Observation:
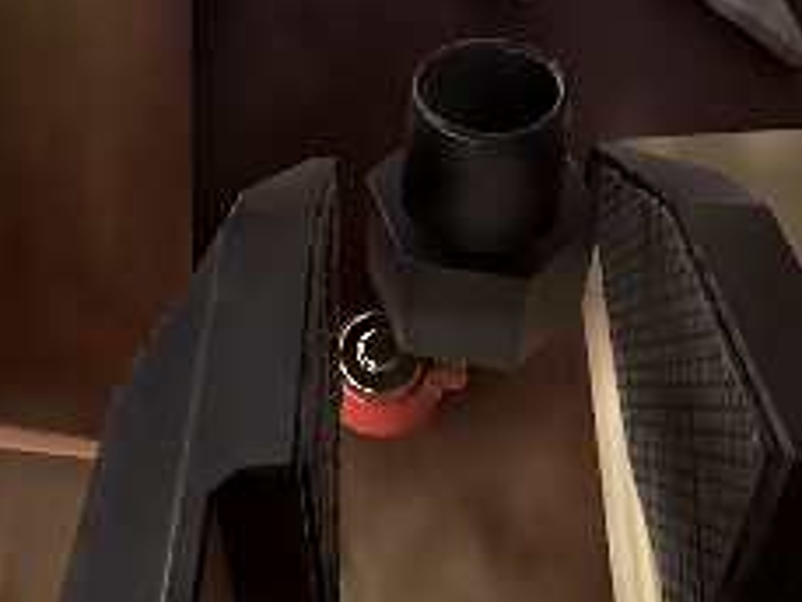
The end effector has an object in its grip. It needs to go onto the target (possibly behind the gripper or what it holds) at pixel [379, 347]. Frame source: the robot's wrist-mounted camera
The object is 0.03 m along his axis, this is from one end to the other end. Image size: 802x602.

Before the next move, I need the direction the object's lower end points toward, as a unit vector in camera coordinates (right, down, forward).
[0.04, 0.64, 0.77]
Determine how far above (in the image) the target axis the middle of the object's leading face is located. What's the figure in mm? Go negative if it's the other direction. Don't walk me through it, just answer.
+5
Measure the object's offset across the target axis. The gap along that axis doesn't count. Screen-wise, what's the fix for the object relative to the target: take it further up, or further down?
Take it further down on the screen.
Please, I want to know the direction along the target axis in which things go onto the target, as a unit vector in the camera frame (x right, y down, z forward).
[0.03, 0.24, 0.97]
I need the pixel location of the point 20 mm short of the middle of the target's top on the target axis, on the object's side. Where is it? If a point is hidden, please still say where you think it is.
(377, 314)
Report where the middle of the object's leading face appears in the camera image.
(473, 287)
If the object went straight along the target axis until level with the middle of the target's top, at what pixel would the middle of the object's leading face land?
(466, 305)
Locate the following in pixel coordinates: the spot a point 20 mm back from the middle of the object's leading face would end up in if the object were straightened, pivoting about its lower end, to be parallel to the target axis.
(489, 240)
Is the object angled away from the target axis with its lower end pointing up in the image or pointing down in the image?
Down
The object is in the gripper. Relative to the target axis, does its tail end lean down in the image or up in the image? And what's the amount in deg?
26 deg up
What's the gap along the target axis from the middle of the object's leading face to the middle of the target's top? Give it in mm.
Unclear from nearly end-on: roughly 5 to 18 mm. A look from the side would help.
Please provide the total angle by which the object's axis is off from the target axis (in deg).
26
